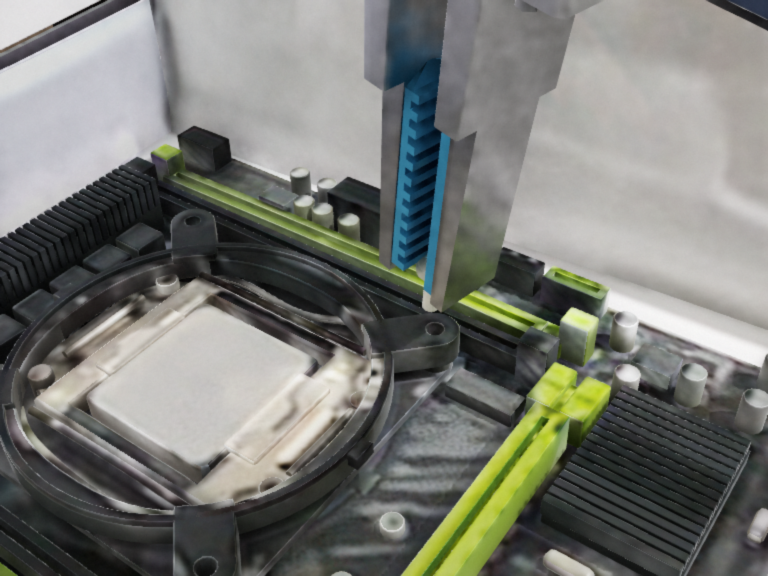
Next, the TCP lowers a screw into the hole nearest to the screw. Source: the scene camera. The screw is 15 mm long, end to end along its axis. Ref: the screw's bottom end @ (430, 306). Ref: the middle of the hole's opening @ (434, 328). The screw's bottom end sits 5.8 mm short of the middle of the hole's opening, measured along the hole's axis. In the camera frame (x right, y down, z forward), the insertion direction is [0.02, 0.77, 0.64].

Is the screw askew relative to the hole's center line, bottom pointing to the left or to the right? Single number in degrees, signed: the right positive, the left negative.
-3
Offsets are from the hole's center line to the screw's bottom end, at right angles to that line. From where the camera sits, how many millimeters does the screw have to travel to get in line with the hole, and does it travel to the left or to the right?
1 mm, to the right
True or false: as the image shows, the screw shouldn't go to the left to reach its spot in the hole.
True
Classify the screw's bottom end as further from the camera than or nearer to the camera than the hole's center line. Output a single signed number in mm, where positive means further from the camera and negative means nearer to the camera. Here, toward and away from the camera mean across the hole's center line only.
+1
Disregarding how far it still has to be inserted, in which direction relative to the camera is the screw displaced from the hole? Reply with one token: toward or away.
away
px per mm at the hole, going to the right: 4.2
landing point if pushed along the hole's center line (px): (430, 325)
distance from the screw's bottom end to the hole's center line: 2 mm
